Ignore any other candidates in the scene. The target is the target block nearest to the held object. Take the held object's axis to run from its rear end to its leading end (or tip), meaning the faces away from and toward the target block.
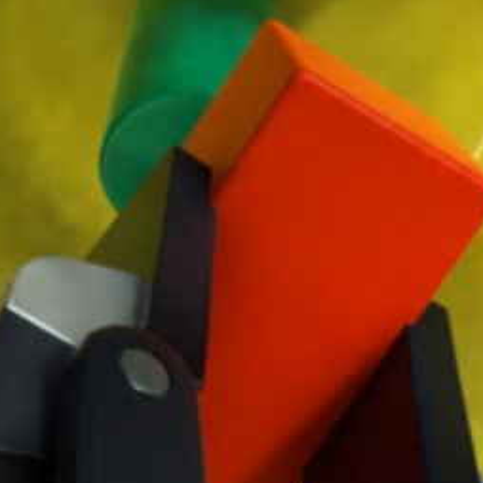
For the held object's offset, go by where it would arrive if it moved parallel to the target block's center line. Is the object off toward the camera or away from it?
toward
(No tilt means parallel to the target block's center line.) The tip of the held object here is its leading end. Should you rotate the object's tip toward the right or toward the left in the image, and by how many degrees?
Toward the right, 6.6°
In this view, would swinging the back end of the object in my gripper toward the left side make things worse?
No
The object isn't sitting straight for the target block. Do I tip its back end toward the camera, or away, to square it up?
Away
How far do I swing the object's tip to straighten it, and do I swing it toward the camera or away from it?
13.2°, toward the camera
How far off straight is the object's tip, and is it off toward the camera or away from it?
13.2°, away from the camera
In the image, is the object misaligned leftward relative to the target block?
No
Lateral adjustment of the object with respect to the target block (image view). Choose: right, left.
Left
